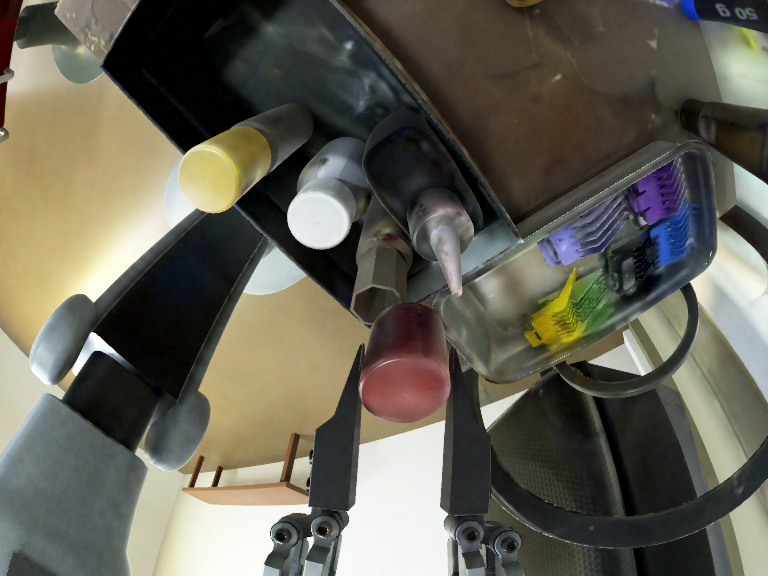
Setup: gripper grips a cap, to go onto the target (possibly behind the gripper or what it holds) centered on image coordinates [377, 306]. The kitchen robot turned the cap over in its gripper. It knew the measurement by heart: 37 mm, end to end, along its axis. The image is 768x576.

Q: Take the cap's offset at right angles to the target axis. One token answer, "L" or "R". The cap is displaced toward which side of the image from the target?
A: R

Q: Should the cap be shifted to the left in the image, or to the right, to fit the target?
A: It should be shifted to the left.

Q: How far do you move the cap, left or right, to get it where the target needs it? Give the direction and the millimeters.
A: 13.7 mm left

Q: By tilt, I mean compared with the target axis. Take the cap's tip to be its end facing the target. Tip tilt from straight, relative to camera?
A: 13° away from the camera.

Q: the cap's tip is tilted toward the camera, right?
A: no

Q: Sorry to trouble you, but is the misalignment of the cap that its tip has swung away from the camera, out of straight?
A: Yes
